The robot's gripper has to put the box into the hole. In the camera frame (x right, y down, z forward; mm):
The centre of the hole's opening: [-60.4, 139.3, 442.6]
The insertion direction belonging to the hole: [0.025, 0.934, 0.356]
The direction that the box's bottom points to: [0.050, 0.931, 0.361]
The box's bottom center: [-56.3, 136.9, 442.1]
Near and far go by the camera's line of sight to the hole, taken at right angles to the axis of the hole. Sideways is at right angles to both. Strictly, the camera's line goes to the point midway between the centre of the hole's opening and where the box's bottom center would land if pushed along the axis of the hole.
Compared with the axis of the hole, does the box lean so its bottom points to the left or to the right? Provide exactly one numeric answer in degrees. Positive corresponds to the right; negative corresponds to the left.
1
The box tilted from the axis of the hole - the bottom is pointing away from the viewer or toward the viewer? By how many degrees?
0°
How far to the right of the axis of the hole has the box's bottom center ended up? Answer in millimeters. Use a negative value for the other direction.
4.1
